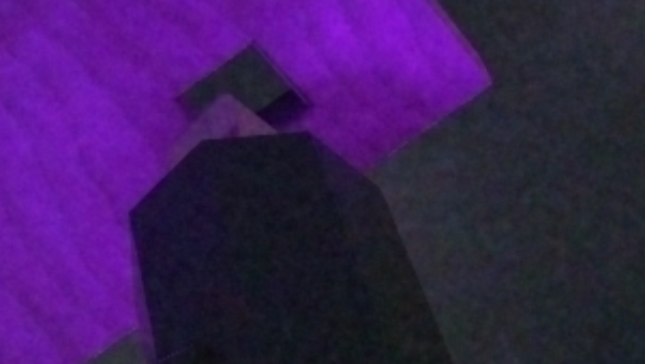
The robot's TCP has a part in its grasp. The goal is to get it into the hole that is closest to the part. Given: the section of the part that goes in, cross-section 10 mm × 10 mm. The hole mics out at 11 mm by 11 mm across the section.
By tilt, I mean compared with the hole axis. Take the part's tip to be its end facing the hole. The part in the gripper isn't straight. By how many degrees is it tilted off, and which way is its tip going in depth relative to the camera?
4°, tip away from the camera
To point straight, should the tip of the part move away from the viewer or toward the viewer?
toward
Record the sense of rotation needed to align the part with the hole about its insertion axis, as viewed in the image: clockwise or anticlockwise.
clockwise
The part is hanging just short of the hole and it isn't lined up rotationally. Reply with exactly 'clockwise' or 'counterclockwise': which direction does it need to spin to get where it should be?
clockwise
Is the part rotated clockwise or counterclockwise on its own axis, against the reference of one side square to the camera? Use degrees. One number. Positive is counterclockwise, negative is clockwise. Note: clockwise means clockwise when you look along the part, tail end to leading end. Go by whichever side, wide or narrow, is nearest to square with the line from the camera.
32
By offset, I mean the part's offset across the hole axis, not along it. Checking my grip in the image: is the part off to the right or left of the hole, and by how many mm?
Left, 2.9 mm
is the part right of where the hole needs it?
no
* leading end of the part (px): (223, 129)
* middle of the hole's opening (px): (242, 105)
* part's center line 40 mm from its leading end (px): (282, 331)
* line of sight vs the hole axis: 34 degrees
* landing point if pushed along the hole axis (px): (218, 113)
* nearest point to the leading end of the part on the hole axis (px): (247, 121)
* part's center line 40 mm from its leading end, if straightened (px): (287, 355)
